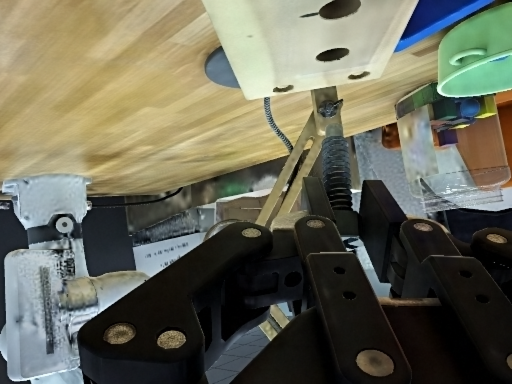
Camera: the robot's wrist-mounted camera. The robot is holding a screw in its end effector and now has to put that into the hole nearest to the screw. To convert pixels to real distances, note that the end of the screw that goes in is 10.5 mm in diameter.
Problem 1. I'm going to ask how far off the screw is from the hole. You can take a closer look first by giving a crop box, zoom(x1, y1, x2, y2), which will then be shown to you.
zoom(160, 0, 390, 230)
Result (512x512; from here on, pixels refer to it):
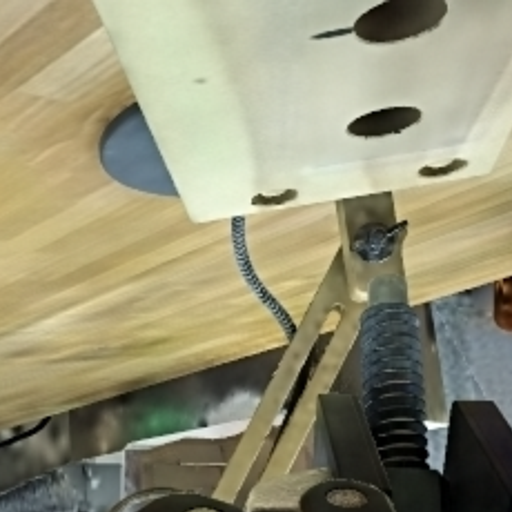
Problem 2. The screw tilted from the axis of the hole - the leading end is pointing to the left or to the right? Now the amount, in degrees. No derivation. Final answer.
Right, 5°
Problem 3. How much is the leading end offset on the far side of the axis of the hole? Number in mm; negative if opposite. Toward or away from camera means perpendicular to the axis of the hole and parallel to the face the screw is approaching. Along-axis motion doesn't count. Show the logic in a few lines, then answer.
Leading end at [387, 283], hole at [384, 123]
Gap along the axis ≈ 30.1 mm
Pushed straight in, it lands at [362, 131]
Its miss has a component of 3.1 px further from the camera
Scale that way ≈ 1.9 px/mm
Offset = 3.1 / 1.9 = 1.6 mm
So: 1.6
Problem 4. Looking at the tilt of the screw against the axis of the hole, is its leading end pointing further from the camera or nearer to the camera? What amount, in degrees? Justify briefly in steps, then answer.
If it were straight, the screw would be seen about 78° from end-on
It's seen about 57° from end-on
Its rear end leans 78 - 57 = 21° nearer to the camera, so its leading end points further from the camera
So: Further, 21°
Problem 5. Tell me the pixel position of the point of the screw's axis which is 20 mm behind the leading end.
[392, 376]
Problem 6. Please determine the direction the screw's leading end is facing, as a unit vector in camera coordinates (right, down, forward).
[0.03, -0.91, 0.42]
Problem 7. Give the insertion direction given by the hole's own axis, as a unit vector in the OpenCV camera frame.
[-0.14, -0.99, 0.10]
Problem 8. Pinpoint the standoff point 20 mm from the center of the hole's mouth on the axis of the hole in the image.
[401, 225]
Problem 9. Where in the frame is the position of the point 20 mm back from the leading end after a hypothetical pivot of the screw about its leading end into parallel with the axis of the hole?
[403, 387]
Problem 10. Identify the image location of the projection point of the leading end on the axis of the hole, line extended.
[409, 277]
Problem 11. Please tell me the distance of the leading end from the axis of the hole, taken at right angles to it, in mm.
4.5 mm
